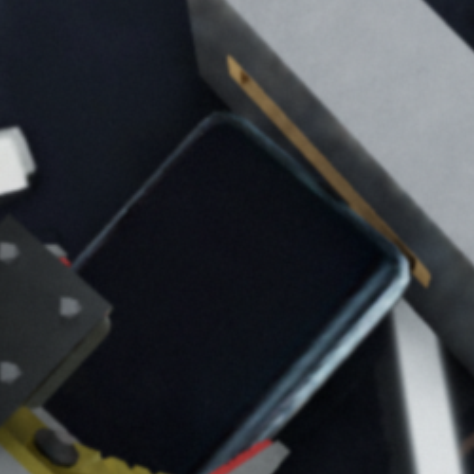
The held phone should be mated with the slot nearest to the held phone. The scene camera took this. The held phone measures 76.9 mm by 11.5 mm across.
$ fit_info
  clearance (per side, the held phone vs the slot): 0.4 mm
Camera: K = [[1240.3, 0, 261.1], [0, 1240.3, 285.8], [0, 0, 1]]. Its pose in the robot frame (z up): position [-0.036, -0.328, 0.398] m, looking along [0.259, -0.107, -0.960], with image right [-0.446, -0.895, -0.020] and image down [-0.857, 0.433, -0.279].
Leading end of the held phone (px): [320, 185]
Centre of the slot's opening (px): [325, 169]
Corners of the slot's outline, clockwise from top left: [239, 67], [417, 260], [413, 273], [241, 86]
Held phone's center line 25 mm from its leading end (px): [262, 248]
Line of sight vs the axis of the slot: 75 degrees
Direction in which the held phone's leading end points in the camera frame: [0.67, -0.74, 0.11]
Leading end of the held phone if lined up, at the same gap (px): [313, 179]
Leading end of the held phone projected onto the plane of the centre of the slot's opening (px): [333, 175]

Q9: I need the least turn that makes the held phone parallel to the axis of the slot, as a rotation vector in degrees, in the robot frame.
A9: [5, 1, -8]

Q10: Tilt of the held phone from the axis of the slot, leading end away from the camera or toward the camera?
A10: Toward

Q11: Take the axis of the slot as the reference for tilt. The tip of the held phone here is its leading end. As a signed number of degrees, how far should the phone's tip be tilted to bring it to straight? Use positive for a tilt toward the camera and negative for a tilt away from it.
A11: -3°

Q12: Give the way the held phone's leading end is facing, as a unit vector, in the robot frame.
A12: [0.36, -0.93, 0.09]

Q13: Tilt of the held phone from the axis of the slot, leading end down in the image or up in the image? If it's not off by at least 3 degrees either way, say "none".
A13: Up

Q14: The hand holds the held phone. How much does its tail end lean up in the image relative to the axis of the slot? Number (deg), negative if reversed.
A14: -9

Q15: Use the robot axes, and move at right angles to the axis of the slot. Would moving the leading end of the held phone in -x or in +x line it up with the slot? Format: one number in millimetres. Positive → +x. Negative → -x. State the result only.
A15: 3

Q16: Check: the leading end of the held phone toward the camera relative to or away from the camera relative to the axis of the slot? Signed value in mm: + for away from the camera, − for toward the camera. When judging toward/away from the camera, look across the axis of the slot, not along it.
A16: -2
